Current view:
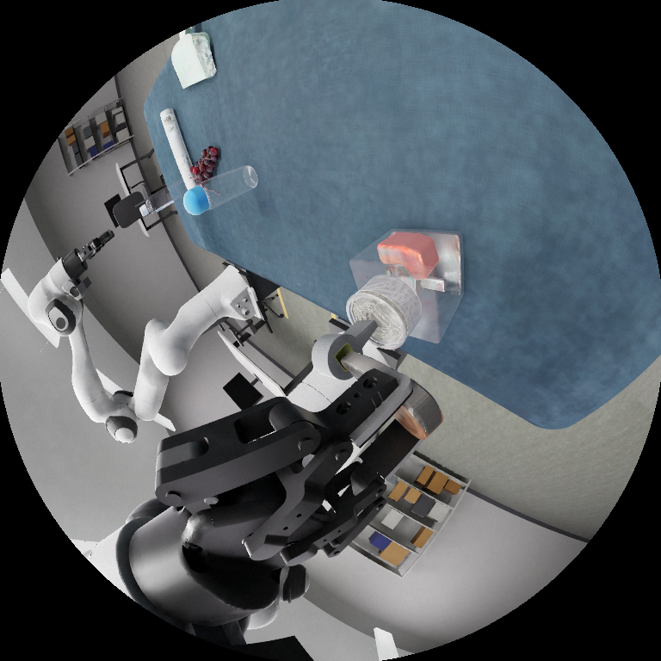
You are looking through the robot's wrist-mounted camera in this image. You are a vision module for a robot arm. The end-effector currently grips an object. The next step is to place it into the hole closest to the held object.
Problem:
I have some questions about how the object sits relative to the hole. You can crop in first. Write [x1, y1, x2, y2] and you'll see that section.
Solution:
[300, 300, 400, 400]
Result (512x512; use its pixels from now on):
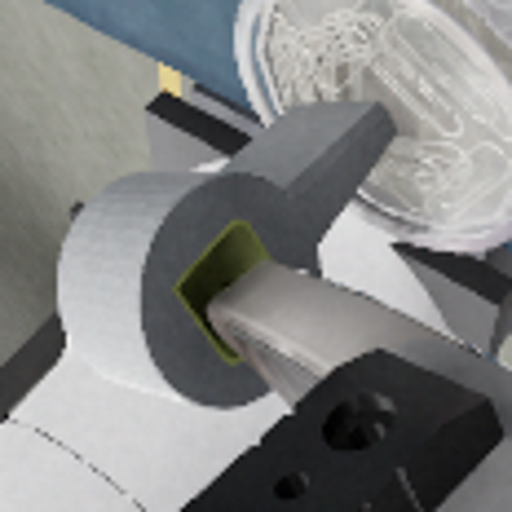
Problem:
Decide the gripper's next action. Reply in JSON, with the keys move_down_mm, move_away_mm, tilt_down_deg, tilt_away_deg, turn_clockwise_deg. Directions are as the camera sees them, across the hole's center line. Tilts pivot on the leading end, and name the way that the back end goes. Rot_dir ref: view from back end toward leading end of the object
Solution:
{"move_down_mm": 0.4, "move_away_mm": 2.4, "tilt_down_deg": -18, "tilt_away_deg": 5, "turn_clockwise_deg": 0}
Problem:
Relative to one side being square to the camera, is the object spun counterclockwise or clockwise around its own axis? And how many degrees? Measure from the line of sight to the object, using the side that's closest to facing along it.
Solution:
clockwise, 17.6°
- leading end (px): (239, 290)
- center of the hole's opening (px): (236, 292)
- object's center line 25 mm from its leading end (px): (333, 364)
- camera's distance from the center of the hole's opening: 17.6 cm
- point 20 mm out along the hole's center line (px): (329, 306)
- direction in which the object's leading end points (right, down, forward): [-0.43, -0.29, 0.86]
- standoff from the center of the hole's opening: 3.4 mm
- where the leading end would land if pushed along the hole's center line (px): (224, 288)
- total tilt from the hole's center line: 18.7°
